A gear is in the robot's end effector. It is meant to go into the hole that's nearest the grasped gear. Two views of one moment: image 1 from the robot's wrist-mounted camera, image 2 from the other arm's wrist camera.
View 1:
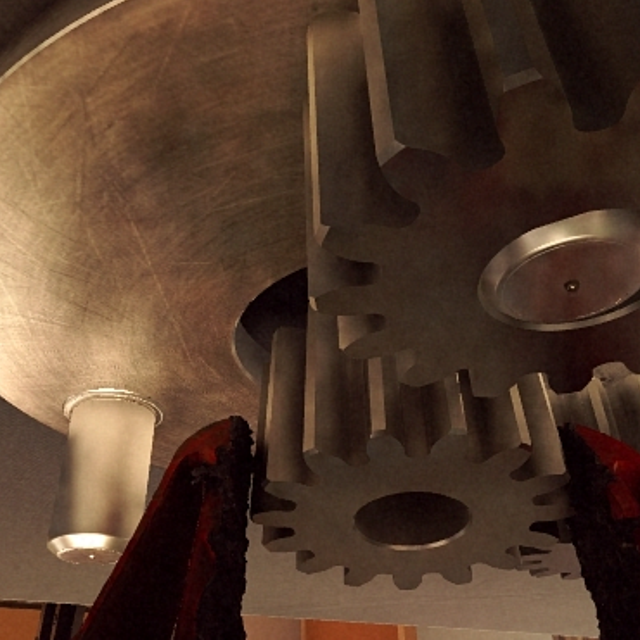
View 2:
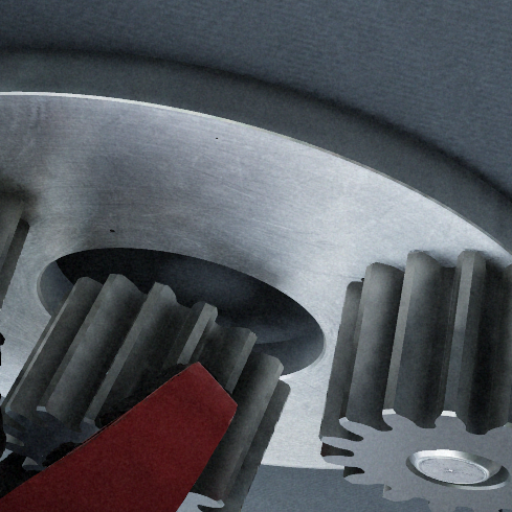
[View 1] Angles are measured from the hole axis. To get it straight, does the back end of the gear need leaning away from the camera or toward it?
Away from the camera
